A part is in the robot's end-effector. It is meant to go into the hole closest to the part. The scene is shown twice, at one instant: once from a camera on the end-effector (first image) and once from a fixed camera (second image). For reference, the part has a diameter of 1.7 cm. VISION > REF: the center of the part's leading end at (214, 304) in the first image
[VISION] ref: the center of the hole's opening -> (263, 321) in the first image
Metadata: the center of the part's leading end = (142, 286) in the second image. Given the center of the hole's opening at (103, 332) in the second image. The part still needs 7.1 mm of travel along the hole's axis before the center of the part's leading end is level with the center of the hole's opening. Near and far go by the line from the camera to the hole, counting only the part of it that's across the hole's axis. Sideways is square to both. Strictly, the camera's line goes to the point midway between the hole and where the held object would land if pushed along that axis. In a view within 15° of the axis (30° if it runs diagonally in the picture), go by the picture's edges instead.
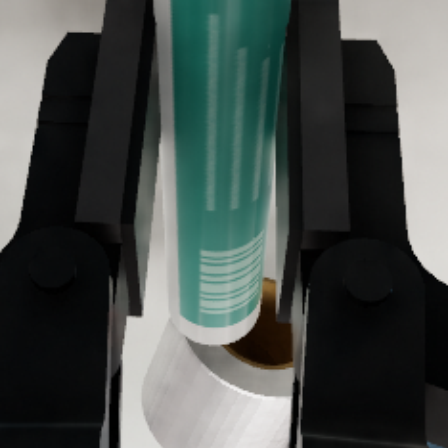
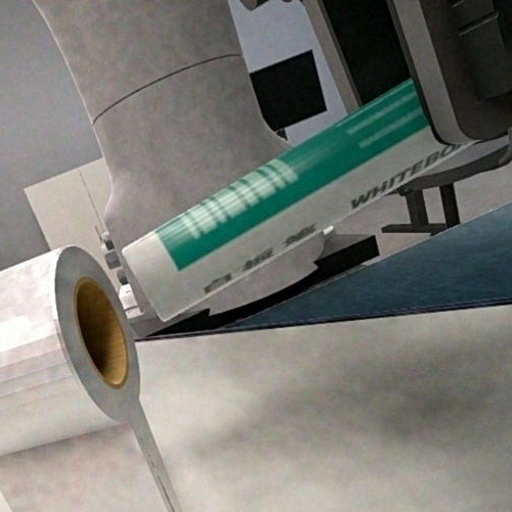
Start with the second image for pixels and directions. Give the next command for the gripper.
Swing the part's rear end 12° toward the bottom of the picture and 12° to the near side, pivoting on its leading end. Shift the part 6.0 mm toward the bottom of the picture and 10.5 mm to the near side. Then push it straight in.
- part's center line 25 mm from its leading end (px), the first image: (216, 235)
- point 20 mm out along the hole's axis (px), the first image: (295, 259)
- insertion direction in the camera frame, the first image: [-0.22, 0.61, 0.76]
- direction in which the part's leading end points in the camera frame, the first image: [0.03, 0.51, 0.86]
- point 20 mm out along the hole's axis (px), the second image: (206, 298)
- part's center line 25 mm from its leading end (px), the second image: (250, 222)
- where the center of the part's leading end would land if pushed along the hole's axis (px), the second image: (111, 297)
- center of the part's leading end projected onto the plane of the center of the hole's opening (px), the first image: (204, 325)
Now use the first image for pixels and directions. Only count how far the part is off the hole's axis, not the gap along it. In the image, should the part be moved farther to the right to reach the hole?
Yes
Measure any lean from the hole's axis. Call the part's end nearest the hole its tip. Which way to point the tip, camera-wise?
Toward the camera.
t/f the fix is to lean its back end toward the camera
false
